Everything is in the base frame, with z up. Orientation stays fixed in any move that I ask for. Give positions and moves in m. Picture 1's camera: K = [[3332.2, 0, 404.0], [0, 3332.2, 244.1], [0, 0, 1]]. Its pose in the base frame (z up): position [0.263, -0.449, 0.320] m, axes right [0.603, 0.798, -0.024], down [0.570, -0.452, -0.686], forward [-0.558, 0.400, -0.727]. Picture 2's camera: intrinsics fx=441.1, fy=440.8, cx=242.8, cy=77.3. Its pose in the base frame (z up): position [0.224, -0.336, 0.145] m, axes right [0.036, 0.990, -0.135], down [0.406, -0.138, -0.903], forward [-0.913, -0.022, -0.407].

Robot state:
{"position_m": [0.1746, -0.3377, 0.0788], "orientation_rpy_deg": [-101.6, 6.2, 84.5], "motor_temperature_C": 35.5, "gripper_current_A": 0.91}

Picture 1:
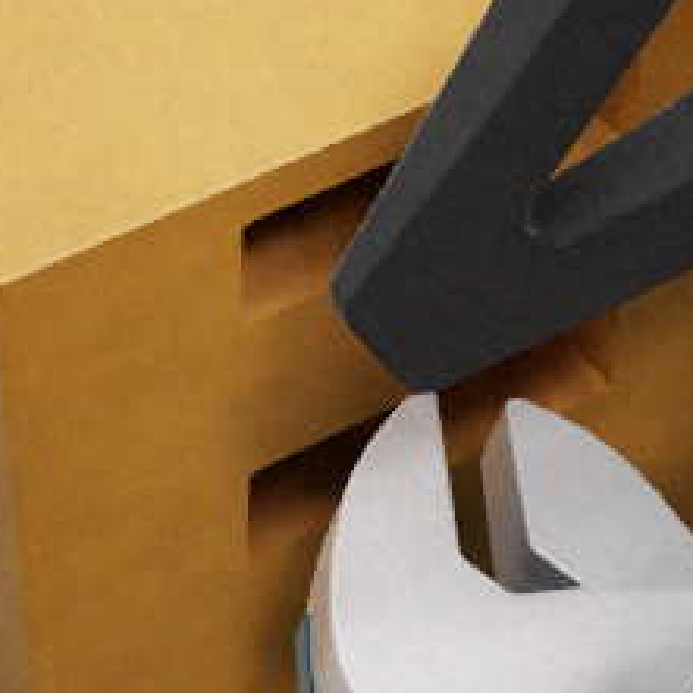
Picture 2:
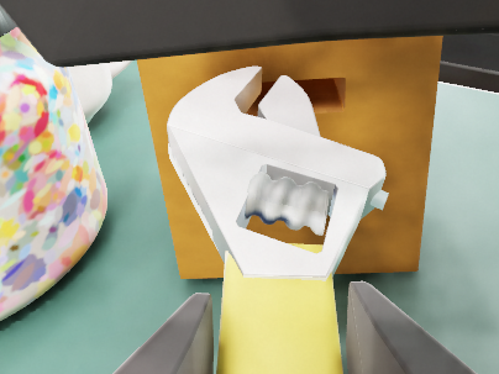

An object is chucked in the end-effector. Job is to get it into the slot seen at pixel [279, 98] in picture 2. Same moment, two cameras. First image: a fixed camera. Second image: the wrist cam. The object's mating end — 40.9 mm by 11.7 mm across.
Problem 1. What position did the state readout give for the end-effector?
[0.1746, -0.3377, 0.0788]
